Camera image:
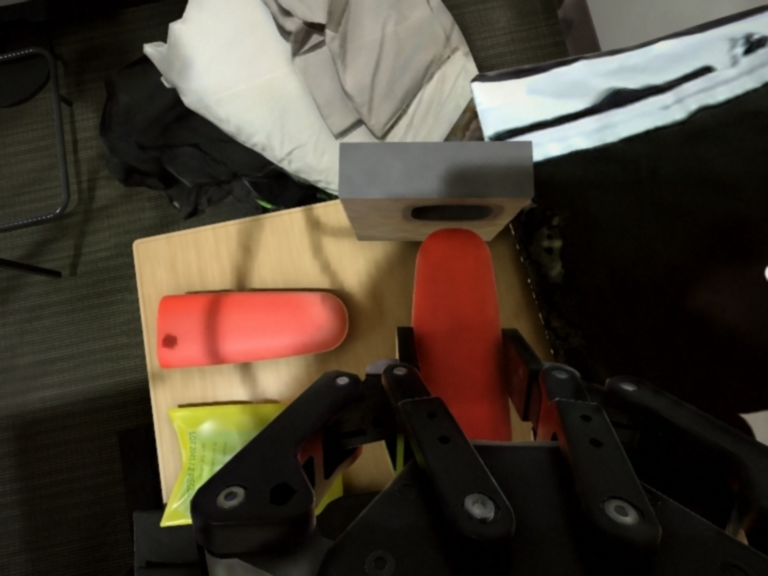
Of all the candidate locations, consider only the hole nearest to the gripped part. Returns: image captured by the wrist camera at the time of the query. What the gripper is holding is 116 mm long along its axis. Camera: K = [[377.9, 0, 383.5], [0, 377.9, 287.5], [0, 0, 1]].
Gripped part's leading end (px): (451, 231)
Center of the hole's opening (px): (451, 213)
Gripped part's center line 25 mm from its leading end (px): (453, 282)
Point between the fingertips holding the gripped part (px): (454, 346)
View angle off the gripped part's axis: 67 deg
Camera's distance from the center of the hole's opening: 18.6 cm
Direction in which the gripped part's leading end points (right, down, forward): [0.01, -0.97, 0.25]
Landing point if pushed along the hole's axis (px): (451, 214)
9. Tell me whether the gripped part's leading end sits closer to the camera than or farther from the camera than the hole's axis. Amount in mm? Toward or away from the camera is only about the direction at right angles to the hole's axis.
1.7 mm farther
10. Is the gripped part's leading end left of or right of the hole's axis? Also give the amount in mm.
0.1 mm right
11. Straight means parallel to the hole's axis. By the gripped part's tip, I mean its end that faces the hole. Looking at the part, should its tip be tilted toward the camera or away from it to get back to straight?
toward
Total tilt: 7 deg
